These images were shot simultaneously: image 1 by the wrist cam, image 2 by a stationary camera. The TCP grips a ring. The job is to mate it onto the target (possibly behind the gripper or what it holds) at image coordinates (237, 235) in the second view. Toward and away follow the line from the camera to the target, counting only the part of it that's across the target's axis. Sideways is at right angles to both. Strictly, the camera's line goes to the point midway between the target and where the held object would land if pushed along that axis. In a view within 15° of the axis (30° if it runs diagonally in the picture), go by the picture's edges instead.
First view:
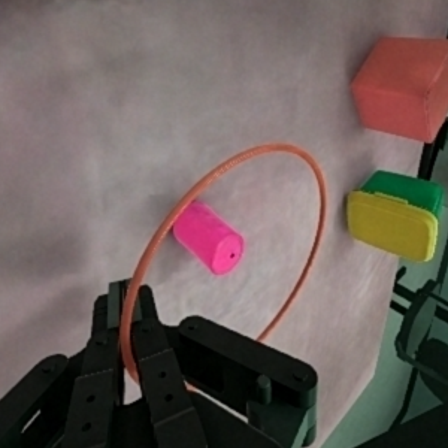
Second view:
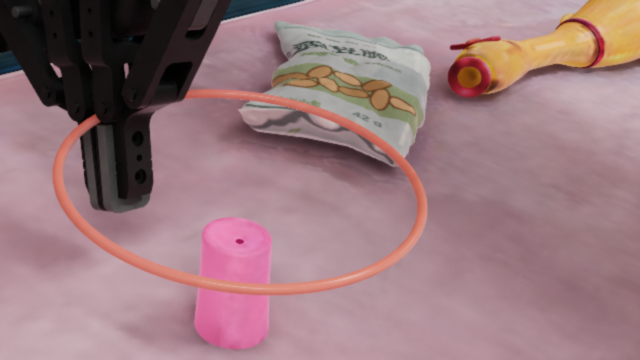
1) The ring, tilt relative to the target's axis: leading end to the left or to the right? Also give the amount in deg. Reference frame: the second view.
1 deg right

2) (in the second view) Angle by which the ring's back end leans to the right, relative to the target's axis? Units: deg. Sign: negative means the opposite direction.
-1

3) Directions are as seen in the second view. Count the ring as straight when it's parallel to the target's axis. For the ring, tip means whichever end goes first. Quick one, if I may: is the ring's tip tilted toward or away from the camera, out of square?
Away

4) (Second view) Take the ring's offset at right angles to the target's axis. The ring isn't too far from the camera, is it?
Yes, it is.

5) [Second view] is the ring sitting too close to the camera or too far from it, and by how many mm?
too far from the camera, 8.1 mm
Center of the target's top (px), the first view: (228, 255)
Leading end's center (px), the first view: (244, 267)
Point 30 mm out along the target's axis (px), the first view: (263, 281)
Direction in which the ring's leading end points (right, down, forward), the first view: [-0.68, -0.31, 0.67]
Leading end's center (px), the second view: (244, 181)
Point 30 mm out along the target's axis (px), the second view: (247, 169)
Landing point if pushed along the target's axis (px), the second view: (237, 224)
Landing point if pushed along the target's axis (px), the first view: (221, 250)

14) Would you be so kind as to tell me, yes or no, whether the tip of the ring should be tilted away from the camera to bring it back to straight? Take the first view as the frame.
Yes

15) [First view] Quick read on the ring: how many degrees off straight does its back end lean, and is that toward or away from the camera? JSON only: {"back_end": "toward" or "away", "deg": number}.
{"back_end": "away", "deg": 2}
